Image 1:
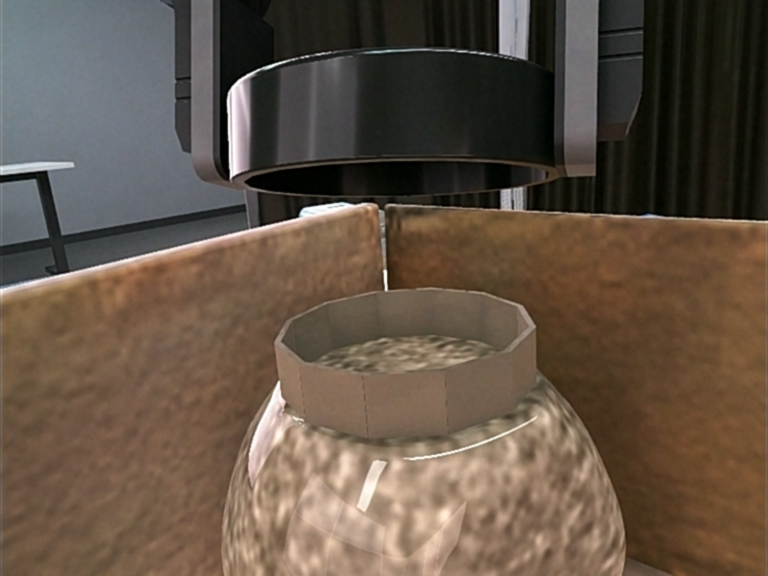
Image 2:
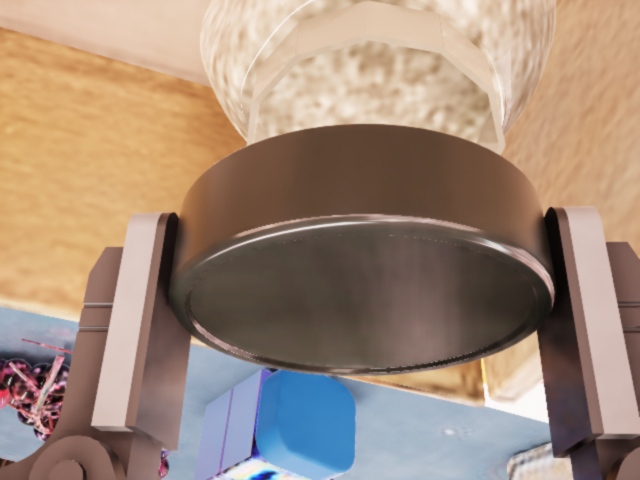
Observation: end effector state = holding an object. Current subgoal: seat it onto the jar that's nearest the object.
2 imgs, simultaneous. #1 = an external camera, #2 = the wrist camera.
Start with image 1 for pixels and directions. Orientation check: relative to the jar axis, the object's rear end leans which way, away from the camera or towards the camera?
Away

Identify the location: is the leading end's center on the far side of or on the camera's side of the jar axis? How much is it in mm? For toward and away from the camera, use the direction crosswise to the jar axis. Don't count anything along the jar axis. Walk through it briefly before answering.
Image 1: leading end at (396, 182), jar at (403, 322)
Image 2: leading end at (358, 236), jar at (372, 151)
Let g be the gap along the axis, d the offset away from image 1's camera, and s the offset to the right in image 1
s ≈ 0.5 mm
In image 1 it looks 28.4 mm out along the axis: 0.94 g + 0.33 d = 28.4
In image 2 it looks 15.6 mm out along the axis: 0.64 g + 0.73 d + 0.23 s = 15.6
Solving: g = 32.9 mm, d = -7.6 mm
Answer: 7.6 mm to the camera's side
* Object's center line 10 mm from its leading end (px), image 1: (395, 132)
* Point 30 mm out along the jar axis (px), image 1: (394, 191)
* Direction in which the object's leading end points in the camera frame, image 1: [0.02, 1.00, 0.06]
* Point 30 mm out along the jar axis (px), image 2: (373, 250)
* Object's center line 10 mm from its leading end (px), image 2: (359, 284)
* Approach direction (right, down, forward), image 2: [0.05, -0.74, 0.67]
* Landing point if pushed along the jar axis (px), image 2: (359, 126)
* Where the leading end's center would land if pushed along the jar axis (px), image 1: (406, 334)

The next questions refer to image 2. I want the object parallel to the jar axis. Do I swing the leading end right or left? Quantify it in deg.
1° right

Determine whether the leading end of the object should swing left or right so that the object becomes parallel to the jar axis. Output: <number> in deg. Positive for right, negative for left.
+1
